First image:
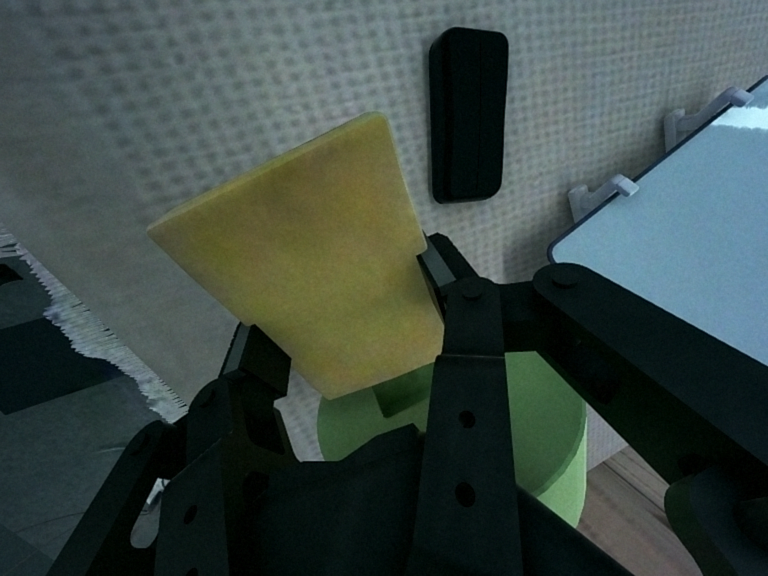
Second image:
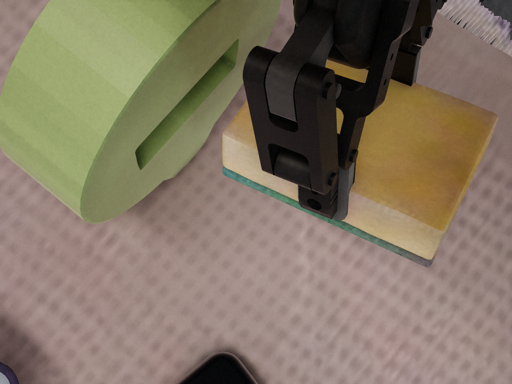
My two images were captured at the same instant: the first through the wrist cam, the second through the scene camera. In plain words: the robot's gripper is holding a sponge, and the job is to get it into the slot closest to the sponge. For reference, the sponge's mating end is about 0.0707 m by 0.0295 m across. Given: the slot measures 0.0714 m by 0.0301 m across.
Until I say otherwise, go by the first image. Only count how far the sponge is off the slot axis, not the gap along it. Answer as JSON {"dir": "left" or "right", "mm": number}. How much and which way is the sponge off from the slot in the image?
{"dir": "left", "mm": 20}
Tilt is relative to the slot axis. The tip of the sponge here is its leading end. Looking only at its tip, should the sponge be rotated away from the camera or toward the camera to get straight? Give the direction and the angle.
Toward the camera, 16°
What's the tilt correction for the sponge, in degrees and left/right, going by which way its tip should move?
7° left
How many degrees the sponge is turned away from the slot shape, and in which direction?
15° clockwise
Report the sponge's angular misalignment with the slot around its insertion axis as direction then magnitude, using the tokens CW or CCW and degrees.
CW 15
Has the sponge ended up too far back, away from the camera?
No
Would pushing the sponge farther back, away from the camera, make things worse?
No
